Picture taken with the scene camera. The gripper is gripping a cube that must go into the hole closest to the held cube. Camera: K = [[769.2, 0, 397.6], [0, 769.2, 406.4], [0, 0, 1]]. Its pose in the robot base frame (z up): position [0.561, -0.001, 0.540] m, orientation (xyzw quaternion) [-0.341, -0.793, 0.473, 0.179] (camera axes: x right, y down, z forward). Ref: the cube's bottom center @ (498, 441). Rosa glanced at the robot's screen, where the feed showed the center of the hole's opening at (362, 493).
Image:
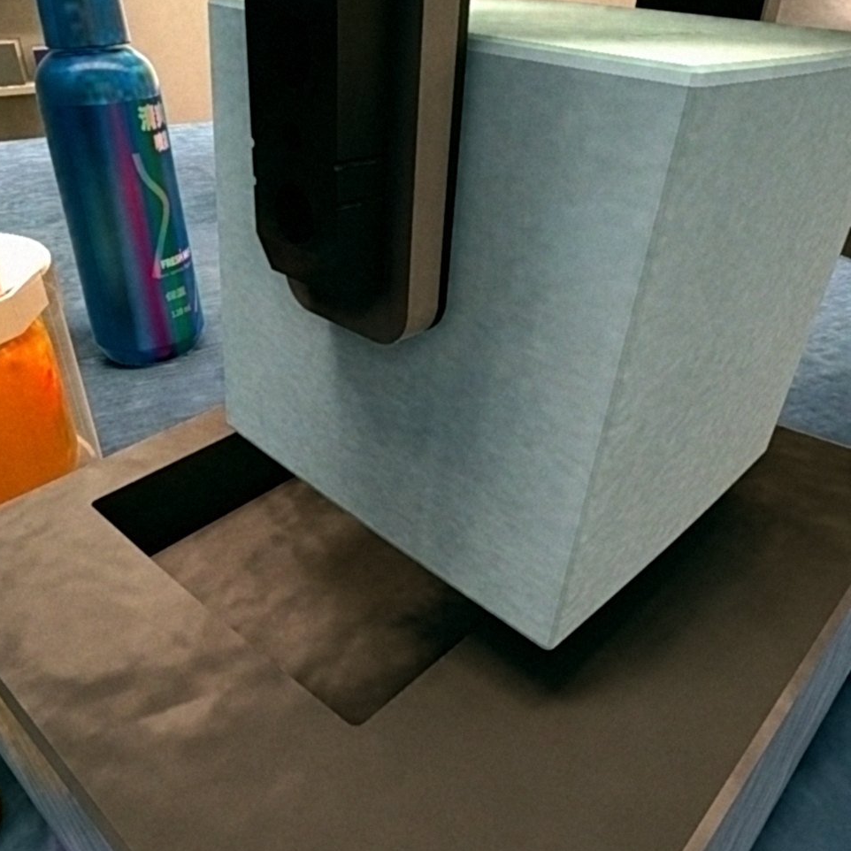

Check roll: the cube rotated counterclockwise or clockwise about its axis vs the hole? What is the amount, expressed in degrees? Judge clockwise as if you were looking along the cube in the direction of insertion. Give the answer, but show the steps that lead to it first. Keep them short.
Across its bottom, its midline runs from (363, 370) to (680, 538)
Matched to the hole, that would run from (361, 370) to (681, 537)
So it's rolled about 1° clockwise
=> 1° clockwise
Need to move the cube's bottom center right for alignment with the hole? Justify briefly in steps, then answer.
Bottom at (498, 441), hole at (362, 493)
Gap along the axis ≈ 12.8 mm
Pushed straight in, it lands at (496, 499)
Its miss has a component of 134.5 px right
Scale that way ≈ 5.19 px/mm
Offset = 134.5 / 5.19 = 25.9 mm
=> No
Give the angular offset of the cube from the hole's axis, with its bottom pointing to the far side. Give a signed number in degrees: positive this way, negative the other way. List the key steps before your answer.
If it were straight, the cube would be seen about 58° from end-on
It's seen about 58° from end-on
Its top leans 58 - 58 = 0°
=> 0
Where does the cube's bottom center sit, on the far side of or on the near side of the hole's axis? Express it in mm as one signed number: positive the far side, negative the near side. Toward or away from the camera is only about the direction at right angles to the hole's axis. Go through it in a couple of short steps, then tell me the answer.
Bottom at (498, 441), hole at (362, 493)
Gap along the axis ≈ 12.8 mm
Pushed straight in, it lands at (496, 499)
Its miss has a component of 8.0 px to the near side
Scale that way ≈ 3.06 px/mm
Offset = 8.0 / 3.06 = 2.6 mm
=> -2.6
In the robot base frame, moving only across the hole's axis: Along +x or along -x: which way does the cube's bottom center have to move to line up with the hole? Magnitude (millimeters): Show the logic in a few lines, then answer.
Move right ≈ -25.9 mm, along [-0.69, 0.72, 0.00]
Move to the far side ≈ 2.6 mm, along [-0.72, -0.69, 0.00]
x: -25.9 × -0.69 + 2.6 × -0.72 = 16.0 mm
=> 16.0 mm +x
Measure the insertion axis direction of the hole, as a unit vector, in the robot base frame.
[0.00, 0.00, -1.00]
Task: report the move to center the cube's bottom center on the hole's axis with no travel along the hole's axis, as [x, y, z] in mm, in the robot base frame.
[16.0, -20.6, 0.0]
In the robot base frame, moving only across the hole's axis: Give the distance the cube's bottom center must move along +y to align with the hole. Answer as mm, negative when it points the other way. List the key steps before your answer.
Move right ≈ -25.9 mm, along [-0.69, 0.72, 0.00]
Move to the far side ≈ 2.6 mm, along [-0.72, -0.69, 0.00]
y: -25.9 × 0.72 + 2.6 × -0.69 = -20.4 mm
=> -20.4
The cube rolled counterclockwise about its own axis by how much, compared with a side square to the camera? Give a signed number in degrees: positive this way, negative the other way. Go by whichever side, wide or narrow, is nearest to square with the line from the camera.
-33
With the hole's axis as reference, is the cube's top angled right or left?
Right
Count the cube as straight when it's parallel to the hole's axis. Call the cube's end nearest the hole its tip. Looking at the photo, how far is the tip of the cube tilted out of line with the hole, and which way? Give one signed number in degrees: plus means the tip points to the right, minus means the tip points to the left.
-6°
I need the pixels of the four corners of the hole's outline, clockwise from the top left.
(83, 505), (364, 369), (641, 482), (356, 733)
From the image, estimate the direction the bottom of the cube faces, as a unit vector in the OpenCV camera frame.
[-0.06, 0.86, 0.51]
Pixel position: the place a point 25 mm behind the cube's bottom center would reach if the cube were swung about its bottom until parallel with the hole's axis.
(502, 314)
